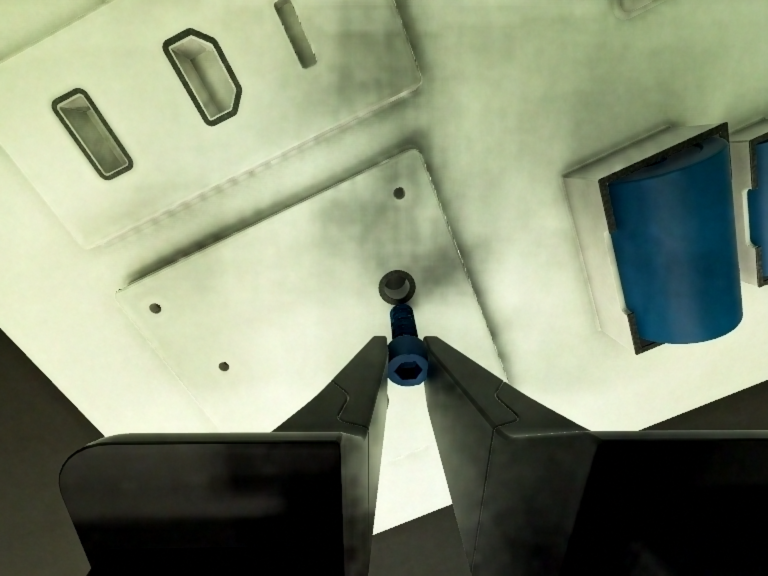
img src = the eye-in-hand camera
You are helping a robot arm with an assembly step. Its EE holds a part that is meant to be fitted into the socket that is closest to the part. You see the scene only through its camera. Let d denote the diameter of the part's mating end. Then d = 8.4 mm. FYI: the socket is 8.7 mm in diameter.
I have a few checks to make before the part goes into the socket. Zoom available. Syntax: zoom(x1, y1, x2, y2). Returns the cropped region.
zoom(340, 240, 470, 370)
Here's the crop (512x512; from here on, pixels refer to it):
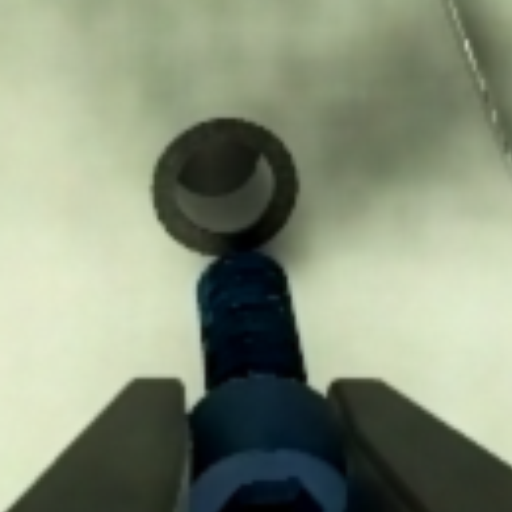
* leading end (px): (242, 286)
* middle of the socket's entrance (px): (225, 188)
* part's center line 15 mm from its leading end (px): (253, 392)
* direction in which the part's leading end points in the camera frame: [-0.02, -0.50, 0.87]
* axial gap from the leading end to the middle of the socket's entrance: 2 mm
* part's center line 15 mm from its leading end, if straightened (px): (265, 363)
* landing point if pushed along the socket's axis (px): (239, 277)

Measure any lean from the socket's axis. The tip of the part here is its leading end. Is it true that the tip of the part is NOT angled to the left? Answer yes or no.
yes

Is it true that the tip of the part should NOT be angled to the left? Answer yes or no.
no

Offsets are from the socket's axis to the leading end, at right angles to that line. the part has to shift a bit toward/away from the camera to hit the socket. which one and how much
toward, 9 mm

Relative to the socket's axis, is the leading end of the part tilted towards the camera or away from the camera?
towards

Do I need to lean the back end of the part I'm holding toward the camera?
Yes.
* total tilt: 11°
